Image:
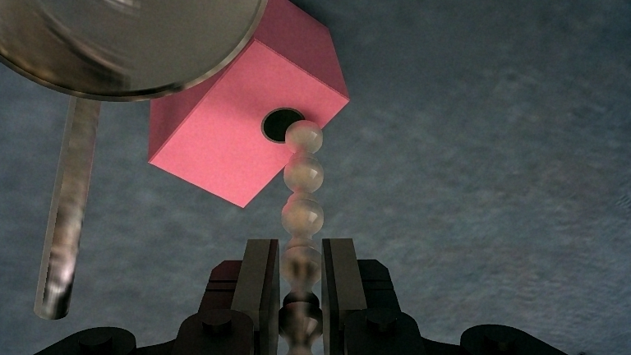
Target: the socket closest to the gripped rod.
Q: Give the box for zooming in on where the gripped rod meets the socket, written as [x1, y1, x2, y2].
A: [230, 90, 370, 230]
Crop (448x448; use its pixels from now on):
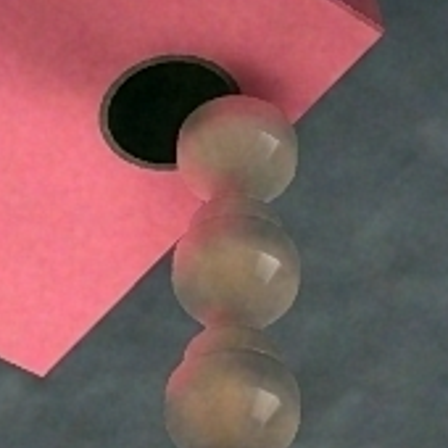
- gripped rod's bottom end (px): [237, 136]
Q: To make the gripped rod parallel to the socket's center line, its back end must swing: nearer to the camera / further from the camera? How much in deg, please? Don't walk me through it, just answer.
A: 0°
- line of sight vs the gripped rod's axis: 40°
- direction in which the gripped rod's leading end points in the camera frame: [0.00, -0.69, 0.72]
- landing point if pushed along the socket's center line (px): [232, 112]
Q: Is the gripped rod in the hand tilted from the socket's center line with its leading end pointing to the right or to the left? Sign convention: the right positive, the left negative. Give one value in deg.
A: 8
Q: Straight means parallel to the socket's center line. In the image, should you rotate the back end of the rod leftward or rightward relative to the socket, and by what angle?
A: Rightward, 8°
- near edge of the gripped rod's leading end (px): [229, 90]
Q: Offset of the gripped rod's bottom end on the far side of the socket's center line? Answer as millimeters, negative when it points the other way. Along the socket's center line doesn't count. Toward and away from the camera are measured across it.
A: 1
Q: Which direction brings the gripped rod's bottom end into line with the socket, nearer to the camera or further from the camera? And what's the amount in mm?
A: nearer, 1 mm
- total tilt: 8°
